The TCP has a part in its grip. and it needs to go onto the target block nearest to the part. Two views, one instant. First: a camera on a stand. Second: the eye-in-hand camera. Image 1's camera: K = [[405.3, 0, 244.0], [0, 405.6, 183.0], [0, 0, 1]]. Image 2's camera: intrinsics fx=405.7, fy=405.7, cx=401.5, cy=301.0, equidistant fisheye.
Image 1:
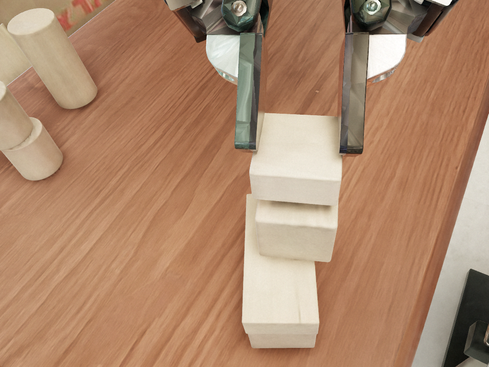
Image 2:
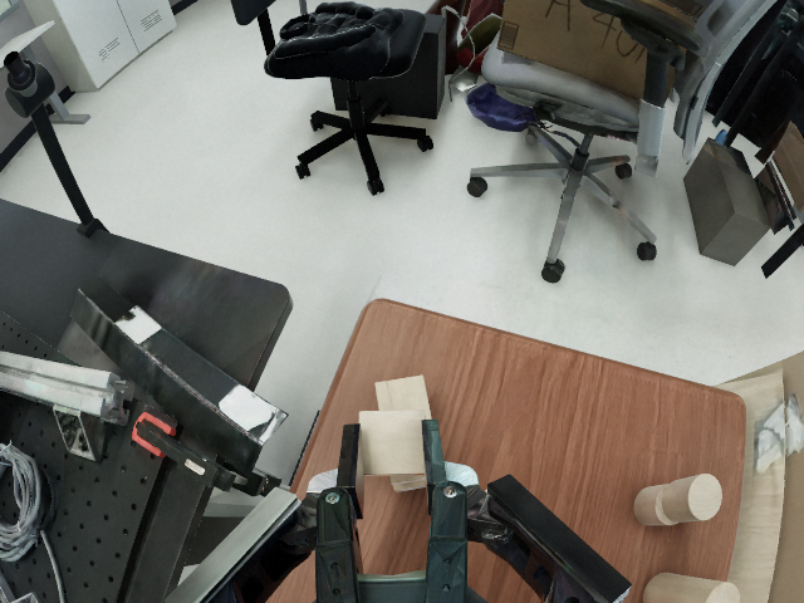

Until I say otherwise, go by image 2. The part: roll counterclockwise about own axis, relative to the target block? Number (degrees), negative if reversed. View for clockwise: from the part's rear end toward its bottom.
-1

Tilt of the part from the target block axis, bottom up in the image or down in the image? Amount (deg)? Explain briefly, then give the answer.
Bottom at (394,445)
10 mm back along its center line: (393,443)
If it were straight, that would be at (393,442)
The difference has a component of 0.3 px down in the image
At about 2.16 px/mm, that's 0.3 / 2.16 = 0.1 mm
Its rear end leans asin(0.1 / 10) = 1° that way, so its bottom points up in the image
Final answer: Up, 1 degree

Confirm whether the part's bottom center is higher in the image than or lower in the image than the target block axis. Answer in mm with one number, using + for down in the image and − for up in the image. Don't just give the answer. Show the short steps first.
Bottom at (394,445), target block at (393,440)
Gap along the axis ≈ 6.0 mm
Pushed straight on, it lands at (394,447)
Its miss has a component of 7.5 px down in the image
Scale that way ≈ 1.99 px/mm
Offset = 7.5 / 1.99 = 3.8 mm
Final answer: +3.8
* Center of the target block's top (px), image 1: (298,188)
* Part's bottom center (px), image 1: (297,170)
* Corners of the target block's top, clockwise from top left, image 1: (264,155), (339,159), (338,227), (253,220)
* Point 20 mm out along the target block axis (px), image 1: (299,153)
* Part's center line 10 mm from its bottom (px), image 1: (297,152)
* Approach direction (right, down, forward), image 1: [0.10, 0.60, 0.80]
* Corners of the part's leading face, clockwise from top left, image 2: (362,417), (424,415), (427,475), (363,476)
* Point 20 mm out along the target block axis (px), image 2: (390,433)
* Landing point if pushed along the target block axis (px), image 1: (297,180)
